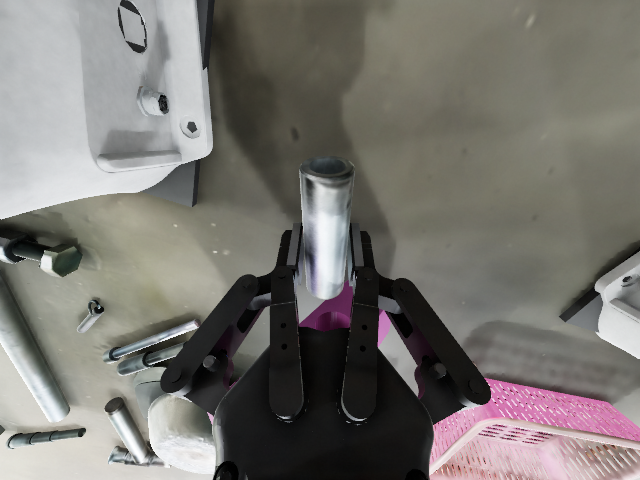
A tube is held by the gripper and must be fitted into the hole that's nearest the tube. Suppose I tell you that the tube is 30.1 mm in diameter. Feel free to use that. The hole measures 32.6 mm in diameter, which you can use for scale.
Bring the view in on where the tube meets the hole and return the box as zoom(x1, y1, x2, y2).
zoom(210, 110, 460, 360)
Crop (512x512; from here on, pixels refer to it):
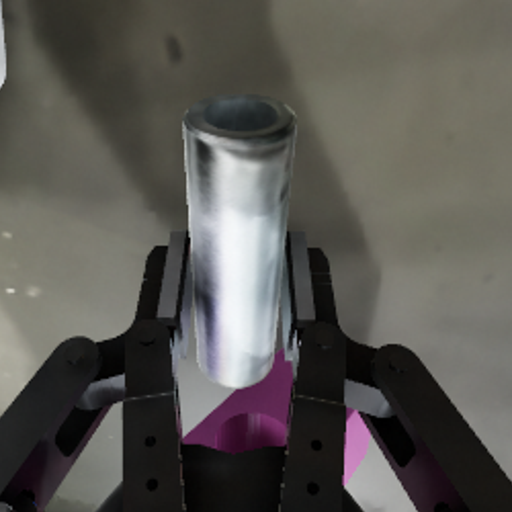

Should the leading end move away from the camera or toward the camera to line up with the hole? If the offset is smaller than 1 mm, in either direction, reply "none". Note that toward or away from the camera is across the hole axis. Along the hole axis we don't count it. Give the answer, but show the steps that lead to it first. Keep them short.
Leading end at (235, 357), hole at (253, 442)
Gap along the axis ≈ 34.3 mm
Pushed straight in, it lands at (233, 420)
Its miss has a component of 21.1 px away from the camera
Scale that way ≈ 1.84 px/mm
Offset = 21.1 / 1.84 = 11.5 mm
Answer: toward

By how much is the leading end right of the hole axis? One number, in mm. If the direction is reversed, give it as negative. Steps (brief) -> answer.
Leading end at (235, 357), hole at (253, 442)
Gap along the axis ≈ 34.3 mm
Pushed straight in, it lands at (233, 420)
Its miss has a component of 21.1 px left
Scale that way ≈ 2.37 px/mm
Offset = 21.1 / 2.37 = 8.9 mm
Answer: -8.9

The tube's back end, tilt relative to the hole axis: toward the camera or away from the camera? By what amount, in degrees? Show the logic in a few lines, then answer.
If it were straight, the tube would be seen about 50° from end-on
It's seen about 38° from end-on
Its back end leans 50 - 38 = 12° toward the camera, so its leading end points away from the camera
Answer: 12 degrees toward

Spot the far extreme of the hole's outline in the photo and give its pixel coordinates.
(254, 412)

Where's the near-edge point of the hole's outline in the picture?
(253, 476)

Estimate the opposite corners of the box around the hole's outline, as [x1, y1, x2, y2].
[214, 412, 293, 476]

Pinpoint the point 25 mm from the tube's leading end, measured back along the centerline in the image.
(236, 314)

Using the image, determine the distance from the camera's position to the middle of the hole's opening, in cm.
21.5 cm

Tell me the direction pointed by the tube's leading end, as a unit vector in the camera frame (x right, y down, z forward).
[0.00, 0.75, 0.66]

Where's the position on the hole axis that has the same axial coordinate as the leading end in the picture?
(257, 378)

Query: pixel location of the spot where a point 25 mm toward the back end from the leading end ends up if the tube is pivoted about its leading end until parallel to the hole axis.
(237, 305)

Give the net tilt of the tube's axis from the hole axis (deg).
12
